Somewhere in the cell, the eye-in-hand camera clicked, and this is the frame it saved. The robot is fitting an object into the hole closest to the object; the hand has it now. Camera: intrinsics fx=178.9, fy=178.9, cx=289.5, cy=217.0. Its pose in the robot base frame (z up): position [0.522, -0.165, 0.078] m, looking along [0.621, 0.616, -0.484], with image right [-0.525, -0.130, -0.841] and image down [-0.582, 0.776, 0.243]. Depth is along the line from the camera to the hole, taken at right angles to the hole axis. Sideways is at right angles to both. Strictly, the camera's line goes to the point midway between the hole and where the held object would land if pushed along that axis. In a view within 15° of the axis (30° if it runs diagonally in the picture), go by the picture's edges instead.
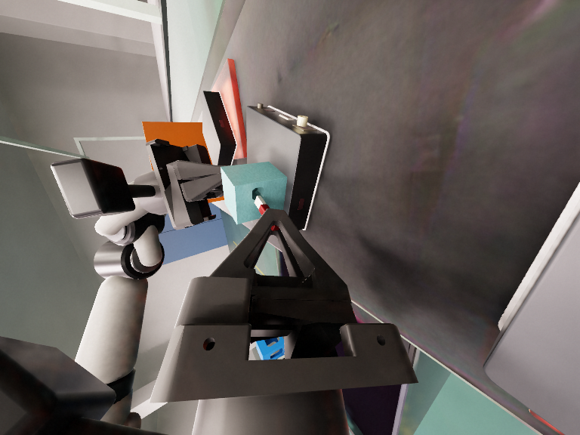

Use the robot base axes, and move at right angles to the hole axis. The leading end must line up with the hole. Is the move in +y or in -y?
-y
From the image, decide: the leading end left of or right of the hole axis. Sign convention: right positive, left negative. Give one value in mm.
-3.4
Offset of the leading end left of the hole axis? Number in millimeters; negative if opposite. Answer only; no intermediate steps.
3.4
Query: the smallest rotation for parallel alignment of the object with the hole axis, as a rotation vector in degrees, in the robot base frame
[0, 2, 10]
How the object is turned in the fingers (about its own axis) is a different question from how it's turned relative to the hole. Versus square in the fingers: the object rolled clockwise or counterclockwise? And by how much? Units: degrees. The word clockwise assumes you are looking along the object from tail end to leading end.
Can't tell exactly from this view: probably between 38 degrees clockwise and 7 degrees clockwise. I'd look again from closer, or from another side.
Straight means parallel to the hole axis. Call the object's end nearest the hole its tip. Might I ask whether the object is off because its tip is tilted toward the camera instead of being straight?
Yes
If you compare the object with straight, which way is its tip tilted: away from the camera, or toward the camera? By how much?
Toward the camera, 9 degrees
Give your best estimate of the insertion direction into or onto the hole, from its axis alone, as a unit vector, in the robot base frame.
[1.00, 0.00, 0.00]
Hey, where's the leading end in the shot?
(257, 199)
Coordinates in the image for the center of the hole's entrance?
(258, 193)
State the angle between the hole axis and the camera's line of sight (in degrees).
39 degrees
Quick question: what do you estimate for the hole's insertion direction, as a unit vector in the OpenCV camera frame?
[-0.53, -0.58, 0.62]
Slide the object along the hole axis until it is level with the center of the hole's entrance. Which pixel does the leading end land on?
(256, 198)
